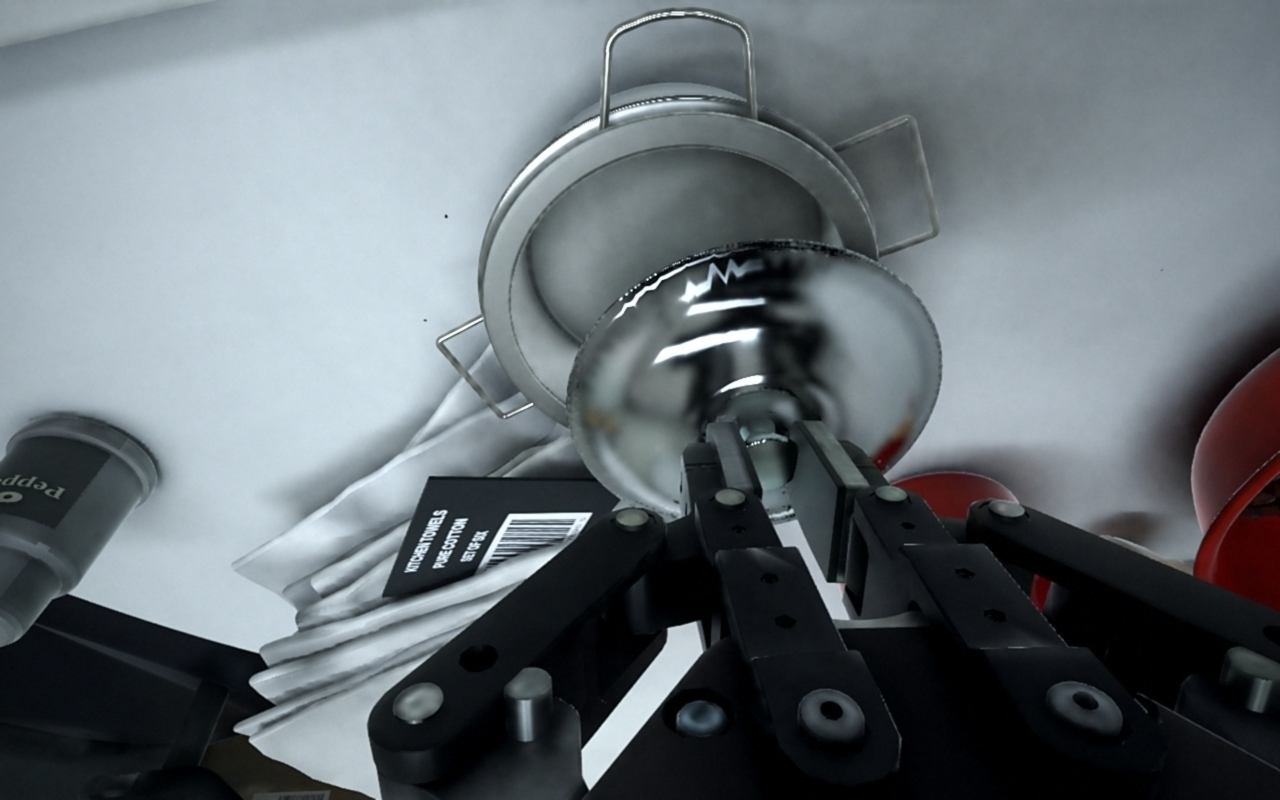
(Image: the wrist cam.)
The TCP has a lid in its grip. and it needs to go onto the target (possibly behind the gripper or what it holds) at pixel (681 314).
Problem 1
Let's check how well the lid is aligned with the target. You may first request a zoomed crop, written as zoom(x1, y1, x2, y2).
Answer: zoom(340, 0, 1090, 750)
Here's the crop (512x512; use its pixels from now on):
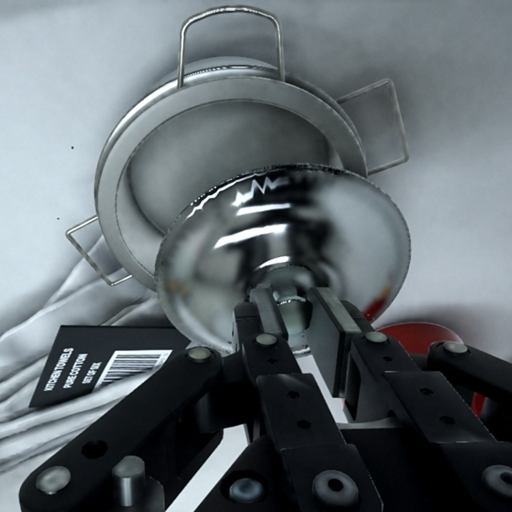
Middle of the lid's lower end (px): (281, 278)
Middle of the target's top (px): (232, 215)
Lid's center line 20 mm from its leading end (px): (290, 315)
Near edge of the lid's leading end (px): (261, 166)
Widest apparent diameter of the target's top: 274 px
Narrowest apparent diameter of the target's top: 230 px
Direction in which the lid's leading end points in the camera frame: [-0.04, -0.64, 0.77]
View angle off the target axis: 34°
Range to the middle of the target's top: 17.6 cm
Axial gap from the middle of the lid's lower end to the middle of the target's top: 10.6 mm
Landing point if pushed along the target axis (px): (276, 260)
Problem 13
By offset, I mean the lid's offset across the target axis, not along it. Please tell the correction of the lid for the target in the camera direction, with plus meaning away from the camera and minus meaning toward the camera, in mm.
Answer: -25.9 mm
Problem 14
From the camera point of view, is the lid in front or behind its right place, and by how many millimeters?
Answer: Behind, 25.9 mm
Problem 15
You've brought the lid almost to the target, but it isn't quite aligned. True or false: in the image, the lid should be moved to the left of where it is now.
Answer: True
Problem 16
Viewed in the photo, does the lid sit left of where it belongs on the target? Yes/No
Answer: No
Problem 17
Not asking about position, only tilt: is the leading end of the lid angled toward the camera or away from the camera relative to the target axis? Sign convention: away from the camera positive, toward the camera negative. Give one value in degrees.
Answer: 1
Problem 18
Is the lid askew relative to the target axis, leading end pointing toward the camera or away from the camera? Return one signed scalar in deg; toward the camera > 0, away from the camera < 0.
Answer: -1
